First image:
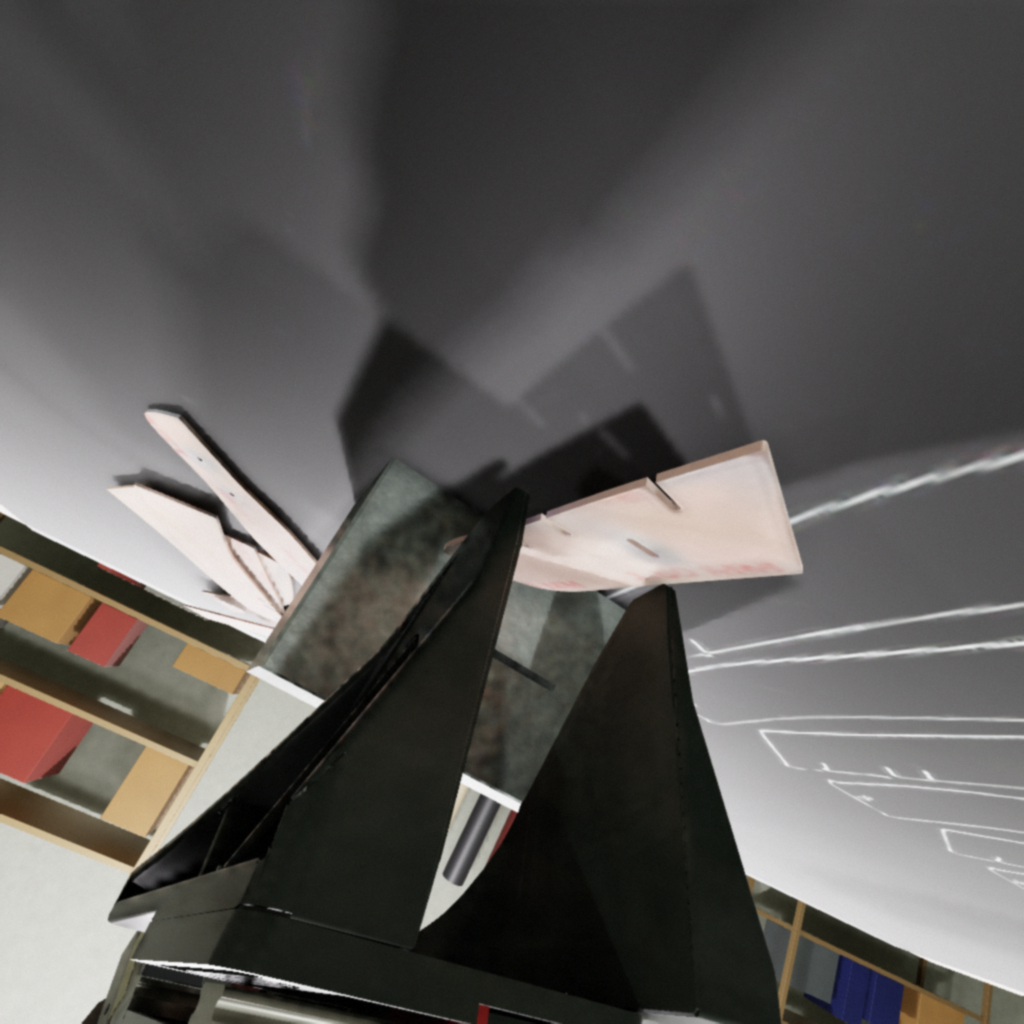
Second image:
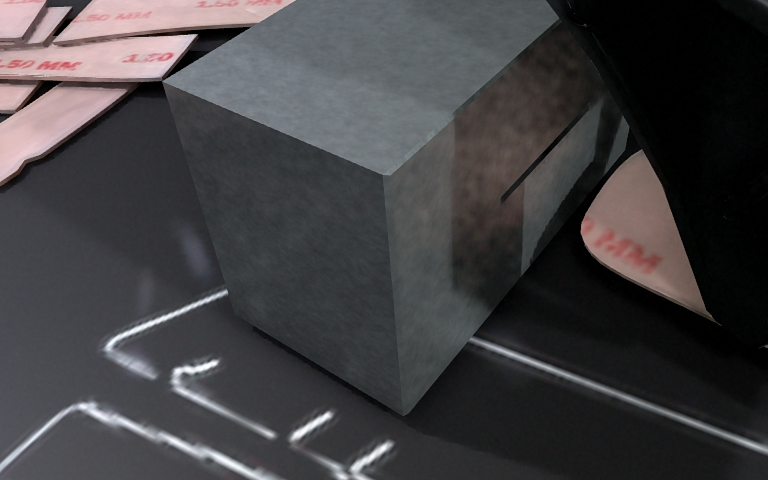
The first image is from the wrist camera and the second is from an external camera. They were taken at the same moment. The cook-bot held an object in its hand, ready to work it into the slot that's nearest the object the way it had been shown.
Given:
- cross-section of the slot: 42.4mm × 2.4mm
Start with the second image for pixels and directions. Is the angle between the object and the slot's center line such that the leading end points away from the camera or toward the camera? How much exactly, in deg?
4° away
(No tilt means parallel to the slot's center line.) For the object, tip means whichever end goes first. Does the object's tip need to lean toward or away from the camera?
It needs to lean toward the camera.
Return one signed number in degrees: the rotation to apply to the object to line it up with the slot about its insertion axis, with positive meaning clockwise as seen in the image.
14
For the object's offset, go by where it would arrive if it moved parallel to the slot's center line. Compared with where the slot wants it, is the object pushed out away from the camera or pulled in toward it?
Pushed out
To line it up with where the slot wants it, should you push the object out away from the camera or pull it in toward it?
Pull in
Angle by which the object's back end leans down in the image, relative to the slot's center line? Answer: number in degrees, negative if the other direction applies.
-1
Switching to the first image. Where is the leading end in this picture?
(496, 572)
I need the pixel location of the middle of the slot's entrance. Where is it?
(497, 655)
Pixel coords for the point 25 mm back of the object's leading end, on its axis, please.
(538, 562)
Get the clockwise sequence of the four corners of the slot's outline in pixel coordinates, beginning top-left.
(438, 615), (555, 685), (552, 692), (435, 622)
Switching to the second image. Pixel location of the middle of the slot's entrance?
(547, 150)
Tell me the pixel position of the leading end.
(600, 191)
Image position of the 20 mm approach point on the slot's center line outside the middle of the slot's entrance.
(630, 180)
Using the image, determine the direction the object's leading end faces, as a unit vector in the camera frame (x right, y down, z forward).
[-0.77, -0.36, 0.53]
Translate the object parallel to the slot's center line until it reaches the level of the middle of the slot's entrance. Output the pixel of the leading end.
(568, 179)
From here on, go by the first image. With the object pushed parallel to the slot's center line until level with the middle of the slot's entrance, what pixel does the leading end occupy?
(484, 577)
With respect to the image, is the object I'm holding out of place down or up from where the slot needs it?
up
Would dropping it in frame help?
Yes
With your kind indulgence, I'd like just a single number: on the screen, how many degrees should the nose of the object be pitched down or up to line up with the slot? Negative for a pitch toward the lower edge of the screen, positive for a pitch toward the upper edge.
-4°
